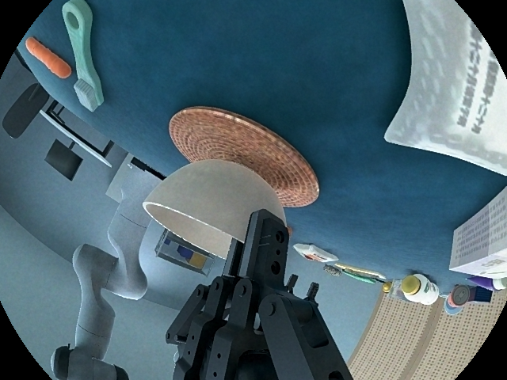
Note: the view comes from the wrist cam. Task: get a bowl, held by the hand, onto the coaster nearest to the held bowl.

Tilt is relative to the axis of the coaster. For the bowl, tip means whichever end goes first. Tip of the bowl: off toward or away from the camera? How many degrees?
Away, 12°
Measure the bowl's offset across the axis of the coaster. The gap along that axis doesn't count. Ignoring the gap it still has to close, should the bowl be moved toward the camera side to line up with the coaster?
No
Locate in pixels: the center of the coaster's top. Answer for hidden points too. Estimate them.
[237, 170]
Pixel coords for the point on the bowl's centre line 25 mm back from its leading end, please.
[228, 203]
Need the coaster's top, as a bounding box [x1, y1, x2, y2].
[168, 112, 317, 207]
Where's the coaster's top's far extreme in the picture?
[229, 188]
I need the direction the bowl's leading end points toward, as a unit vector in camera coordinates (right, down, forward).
[0.35, -0.81, 0.48]
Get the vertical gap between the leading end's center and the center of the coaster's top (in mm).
12.3
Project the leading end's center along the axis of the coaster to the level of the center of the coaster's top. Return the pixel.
[245, 169]
